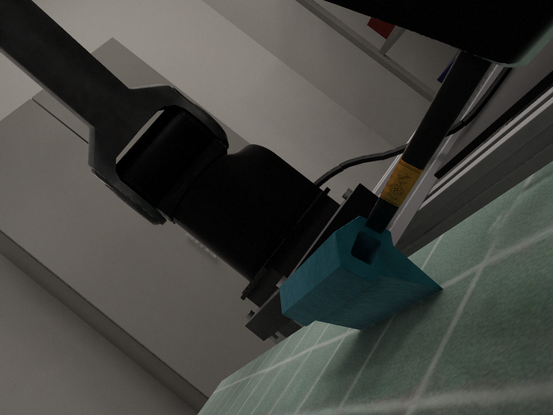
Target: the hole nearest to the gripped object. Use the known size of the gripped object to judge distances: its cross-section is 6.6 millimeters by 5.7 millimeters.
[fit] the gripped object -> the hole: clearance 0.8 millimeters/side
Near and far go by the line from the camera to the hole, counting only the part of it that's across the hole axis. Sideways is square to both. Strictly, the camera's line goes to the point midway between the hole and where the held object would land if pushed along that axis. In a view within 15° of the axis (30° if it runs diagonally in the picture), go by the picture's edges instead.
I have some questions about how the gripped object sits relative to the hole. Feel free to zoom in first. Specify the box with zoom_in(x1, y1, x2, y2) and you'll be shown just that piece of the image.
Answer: zoom_in(360, 170, 480, 290)
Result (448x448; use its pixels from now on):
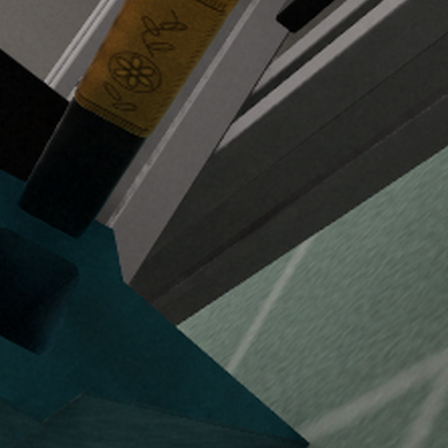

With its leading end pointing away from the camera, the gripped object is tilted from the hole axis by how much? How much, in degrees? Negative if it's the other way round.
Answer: 8

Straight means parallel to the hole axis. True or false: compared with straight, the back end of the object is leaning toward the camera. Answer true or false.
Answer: true
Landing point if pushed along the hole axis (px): (38, 215)
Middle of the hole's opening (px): (22, 291)

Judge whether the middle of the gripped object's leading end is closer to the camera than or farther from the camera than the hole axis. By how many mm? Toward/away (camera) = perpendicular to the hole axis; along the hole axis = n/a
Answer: 5.4 mm farther

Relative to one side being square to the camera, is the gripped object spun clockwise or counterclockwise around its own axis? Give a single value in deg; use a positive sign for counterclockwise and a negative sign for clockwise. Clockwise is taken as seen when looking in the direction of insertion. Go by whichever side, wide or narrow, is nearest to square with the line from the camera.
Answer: 2
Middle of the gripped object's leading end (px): (63, 193)

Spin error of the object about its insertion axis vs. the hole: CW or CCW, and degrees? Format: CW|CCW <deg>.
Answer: CW 6

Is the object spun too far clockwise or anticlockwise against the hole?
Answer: clockwise
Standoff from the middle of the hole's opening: 4.4 mm
